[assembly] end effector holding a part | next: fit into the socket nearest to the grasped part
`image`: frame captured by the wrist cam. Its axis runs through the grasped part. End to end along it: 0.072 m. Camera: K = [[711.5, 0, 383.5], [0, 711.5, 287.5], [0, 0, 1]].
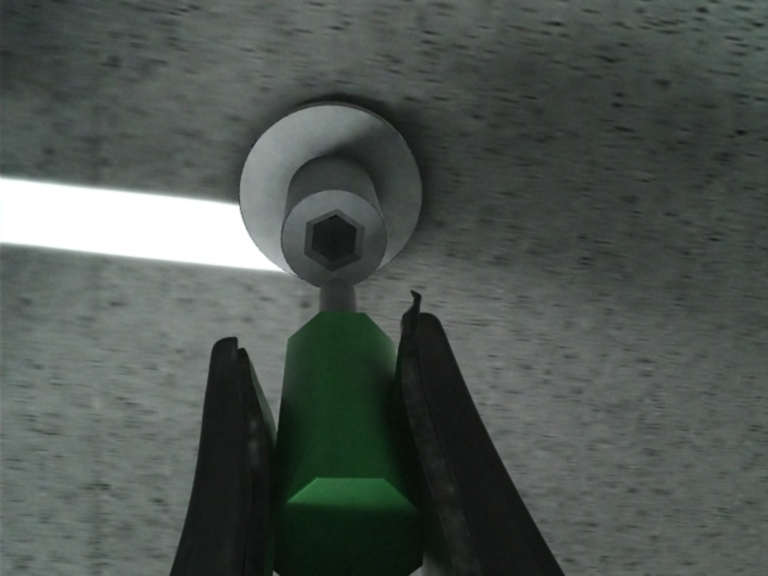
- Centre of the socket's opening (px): (334, 240)
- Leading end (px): (337, 282)
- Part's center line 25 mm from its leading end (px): (339, 339)
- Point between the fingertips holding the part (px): (336, 343)
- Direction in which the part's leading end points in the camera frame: [-0.08, -0.37, 0.93]
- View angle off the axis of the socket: 18 degrees
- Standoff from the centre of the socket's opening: 11 mm
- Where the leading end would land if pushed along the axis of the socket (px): (335, 263)
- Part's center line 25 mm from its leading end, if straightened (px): (340, 339)

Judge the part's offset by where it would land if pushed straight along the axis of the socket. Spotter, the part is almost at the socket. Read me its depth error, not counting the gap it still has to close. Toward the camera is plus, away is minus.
-5 mm

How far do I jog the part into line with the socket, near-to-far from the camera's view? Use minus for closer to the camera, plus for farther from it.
-5 mm

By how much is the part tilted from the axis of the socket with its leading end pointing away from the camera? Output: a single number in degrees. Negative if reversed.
0
